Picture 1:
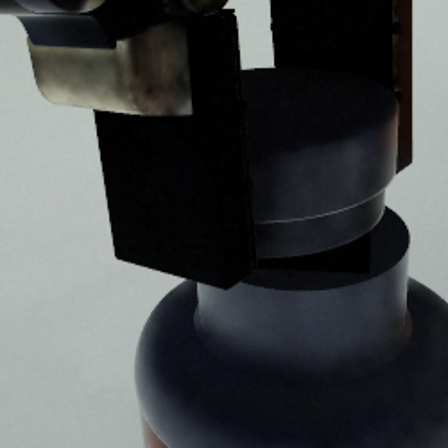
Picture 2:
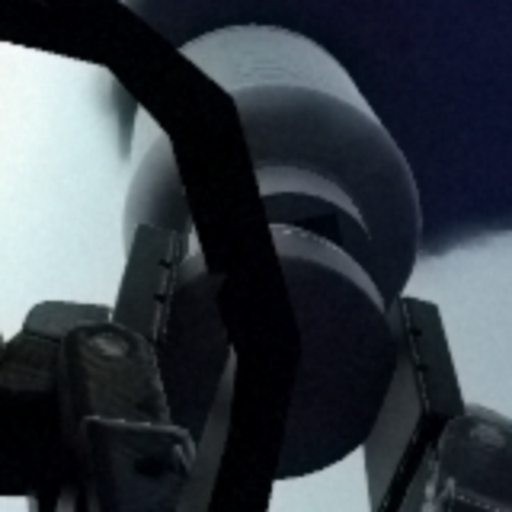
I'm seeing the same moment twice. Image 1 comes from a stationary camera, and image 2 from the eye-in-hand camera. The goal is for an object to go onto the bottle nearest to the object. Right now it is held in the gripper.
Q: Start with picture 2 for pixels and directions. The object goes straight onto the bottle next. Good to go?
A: Not yet. Swing the object's back end 3° right, pivoting on its leading end. Move the object 4.4 mm right and 5.8 mm closer to the camera. Then guide it straight on.
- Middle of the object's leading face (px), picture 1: [262, 204]
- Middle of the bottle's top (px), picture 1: [298, 233]
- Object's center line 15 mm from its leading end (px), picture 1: [259, 116]
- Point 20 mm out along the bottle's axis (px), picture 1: [296, 115]
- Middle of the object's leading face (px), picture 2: [267, 327]
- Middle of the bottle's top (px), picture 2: [285, 283]
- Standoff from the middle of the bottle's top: 2.6 mm
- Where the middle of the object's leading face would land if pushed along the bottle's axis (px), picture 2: [266, 320]
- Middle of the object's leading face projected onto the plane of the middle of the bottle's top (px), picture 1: [262, 218]
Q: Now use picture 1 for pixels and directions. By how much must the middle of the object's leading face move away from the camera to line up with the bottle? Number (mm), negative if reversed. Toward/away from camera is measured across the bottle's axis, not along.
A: -5.0
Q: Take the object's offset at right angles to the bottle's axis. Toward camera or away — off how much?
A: 5.0 mm away from the camera.
